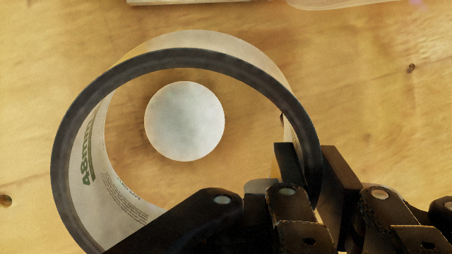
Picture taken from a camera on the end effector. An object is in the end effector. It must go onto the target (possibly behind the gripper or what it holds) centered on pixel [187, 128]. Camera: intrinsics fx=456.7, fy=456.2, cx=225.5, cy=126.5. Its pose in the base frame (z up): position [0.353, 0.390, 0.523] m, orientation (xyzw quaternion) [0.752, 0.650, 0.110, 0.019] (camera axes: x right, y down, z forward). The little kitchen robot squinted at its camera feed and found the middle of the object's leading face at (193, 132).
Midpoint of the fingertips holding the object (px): (302, 165)
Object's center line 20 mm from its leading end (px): (189, 149)
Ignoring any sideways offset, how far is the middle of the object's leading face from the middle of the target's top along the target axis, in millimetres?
Unclear when looking along the axis: about 0 to 20 mm. A side view would help.
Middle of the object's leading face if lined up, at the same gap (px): (188, 131)
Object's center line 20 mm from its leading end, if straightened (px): (196, 142)
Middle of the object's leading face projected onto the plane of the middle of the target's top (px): (191, 128)
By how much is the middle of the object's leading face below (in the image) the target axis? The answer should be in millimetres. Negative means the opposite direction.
0
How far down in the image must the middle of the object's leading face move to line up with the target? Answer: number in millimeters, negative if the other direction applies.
0
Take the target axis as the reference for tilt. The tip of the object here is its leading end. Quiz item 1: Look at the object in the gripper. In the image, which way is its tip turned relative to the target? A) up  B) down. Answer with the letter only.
A
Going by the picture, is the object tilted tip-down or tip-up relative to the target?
tip-up
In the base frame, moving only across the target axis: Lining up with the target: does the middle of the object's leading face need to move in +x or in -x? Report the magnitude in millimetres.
1 mm -x
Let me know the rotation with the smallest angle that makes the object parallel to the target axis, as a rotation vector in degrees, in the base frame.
[-9, -7, 0]
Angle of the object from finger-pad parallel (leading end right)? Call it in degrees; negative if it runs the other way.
0.4
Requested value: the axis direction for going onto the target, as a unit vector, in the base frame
[0.00, 0.00, -1.00]
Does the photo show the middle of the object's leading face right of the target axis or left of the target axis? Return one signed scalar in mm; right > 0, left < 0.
2
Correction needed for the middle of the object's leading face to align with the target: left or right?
Left
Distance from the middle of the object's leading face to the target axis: 2 mm
